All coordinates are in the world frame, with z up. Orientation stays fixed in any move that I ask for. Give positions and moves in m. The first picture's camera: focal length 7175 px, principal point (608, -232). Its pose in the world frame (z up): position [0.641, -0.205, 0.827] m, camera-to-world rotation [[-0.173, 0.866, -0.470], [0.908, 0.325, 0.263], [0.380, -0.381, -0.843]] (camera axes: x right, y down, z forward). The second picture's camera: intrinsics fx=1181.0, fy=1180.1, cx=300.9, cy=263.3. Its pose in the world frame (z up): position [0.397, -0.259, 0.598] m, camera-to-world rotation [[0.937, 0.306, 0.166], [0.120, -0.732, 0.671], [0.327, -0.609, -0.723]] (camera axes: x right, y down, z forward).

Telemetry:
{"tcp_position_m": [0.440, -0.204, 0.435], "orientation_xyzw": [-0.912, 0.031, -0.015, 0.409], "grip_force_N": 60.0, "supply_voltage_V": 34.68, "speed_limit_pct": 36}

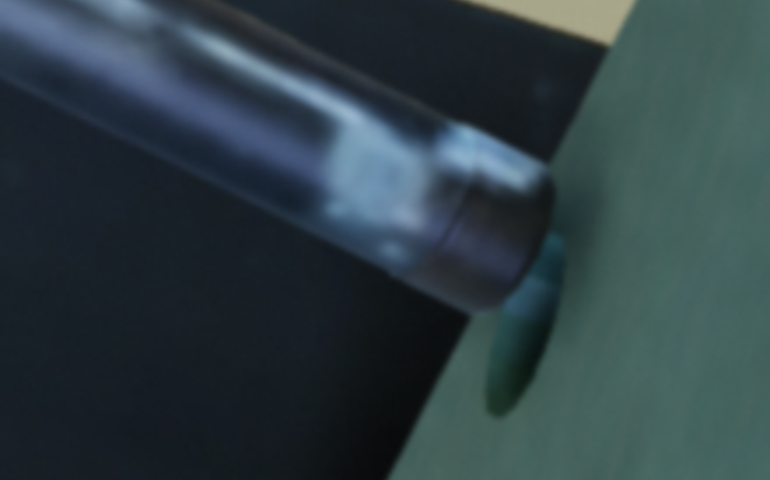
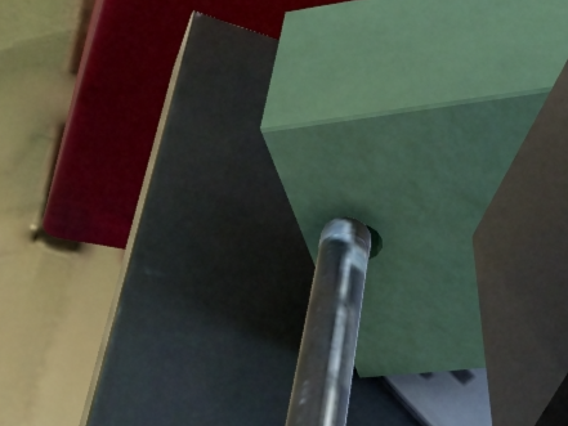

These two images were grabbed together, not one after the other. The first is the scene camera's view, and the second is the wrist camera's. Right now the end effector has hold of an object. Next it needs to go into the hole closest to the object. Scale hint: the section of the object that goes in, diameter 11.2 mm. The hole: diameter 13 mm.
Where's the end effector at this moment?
[0.440, -0.204, 0.435]
